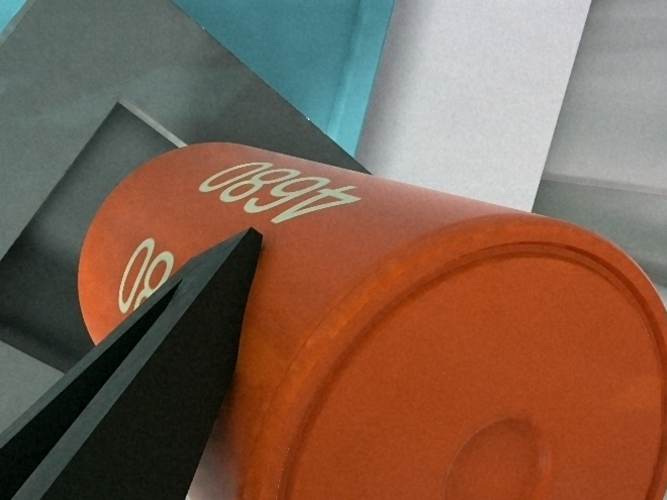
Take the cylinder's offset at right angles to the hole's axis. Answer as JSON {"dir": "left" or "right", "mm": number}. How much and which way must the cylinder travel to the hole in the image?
{"dir": "left", "mm": 6}

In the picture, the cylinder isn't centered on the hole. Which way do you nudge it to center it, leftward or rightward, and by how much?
Leftward, 6 mm

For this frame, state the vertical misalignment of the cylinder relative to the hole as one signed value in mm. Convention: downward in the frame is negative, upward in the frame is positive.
+5 mm

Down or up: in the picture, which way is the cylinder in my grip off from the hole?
up

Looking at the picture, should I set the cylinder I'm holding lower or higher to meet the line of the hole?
lower
